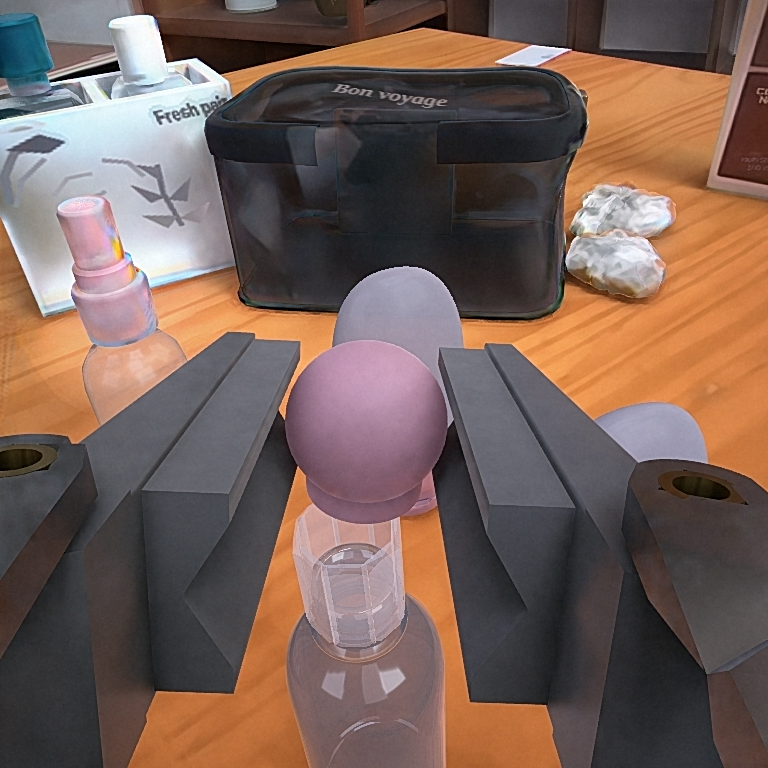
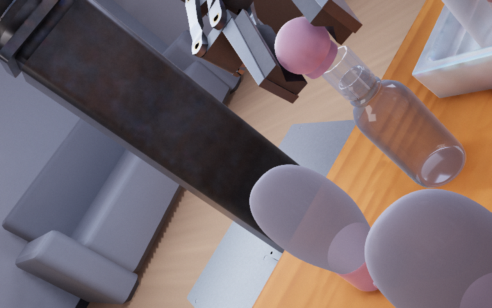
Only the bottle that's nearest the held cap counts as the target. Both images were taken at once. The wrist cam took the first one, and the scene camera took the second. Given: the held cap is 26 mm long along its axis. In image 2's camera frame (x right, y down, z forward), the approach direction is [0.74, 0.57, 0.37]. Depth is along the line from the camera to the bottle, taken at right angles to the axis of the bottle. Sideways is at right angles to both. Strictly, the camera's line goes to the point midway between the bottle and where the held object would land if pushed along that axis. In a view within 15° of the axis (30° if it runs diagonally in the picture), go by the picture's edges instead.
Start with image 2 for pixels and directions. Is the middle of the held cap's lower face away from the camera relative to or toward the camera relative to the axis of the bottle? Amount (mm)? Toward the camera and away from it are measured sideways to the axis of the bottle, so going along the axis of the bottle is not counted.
Toward, 5 mm

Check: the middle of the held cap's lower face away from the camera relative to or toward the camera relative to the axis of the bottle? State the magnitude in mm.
Toward, 5 mm

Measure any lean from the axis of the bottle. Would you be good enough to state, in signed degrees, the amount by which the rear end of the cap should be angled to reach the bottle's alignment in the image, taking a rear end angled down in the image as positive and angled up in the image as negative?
-7°

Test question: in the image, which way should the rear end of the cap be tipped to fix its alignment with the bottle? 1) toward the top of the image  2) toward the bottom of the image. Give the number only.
1
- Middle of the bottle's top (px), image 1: (346, 527)
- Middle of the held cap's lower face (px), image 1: (364, 483)
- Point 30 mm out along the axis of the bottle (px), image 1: (325, 383)
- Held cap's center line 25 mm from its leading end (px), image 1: (369, 355)
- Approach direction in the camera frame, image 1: [0.06, 0.79, 0.60]
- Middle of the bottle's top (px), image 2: (333, 59)
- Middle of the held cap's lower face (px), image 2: (323, 61)
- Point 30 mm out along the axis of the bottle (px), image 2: (289, 16)
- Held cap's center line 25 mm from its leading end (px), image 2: (282, 31)
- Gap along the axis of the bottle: 5 mm
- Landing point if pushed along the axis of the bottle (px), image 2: (330, 68)
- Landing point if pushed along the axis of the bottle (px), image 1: (366, 504)

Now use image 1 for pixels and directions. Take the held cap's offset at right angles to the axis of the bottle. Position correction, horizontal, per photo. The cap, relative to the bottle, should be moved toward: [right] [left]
Left

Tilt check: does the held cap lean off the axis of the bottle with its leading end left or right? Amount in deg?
Left, 7°

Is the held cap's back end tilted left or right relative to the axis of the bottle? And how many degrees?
Right, 7°

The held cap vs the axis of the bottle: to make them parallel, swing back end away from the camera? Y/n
No

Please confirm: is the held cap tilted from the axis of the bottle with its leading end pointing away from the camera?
No
